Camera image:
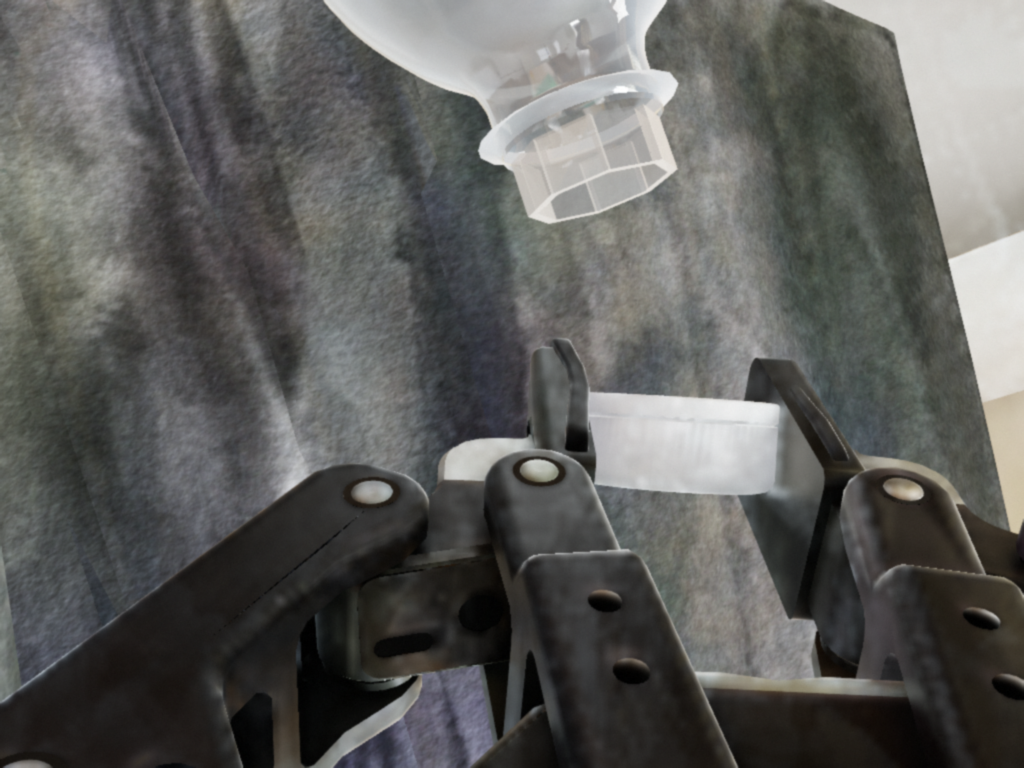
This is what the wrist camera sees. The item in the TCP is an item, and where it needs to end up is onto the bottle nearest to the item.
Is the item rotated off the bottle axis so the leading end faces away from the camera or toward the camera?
toward
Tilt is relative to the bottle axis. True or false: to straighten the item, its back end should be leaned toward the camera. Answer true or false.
true
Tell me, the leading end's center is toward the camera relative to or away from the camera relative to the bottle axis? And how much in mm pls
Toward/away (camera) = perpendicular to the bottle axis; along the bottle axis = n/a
7.5 mm toward
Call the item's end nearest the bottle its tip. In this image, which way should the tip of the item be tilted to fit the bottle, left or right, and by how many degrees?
Left, 22 degrees
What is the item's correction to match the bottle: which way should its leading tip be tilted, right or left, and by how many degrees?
Left, 22 degrees
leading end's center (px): [674, 398]
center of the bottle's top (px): [603, 193]
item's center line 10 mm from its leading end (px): [670, 470]
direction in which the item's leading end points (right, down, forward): [0.06, -1.00, 0.02]
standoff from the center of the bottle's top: 32.9 mm
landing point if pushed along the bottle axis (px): [599, 180]
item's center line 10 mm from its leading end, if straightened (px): [697, 466]
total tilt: 22 degrees
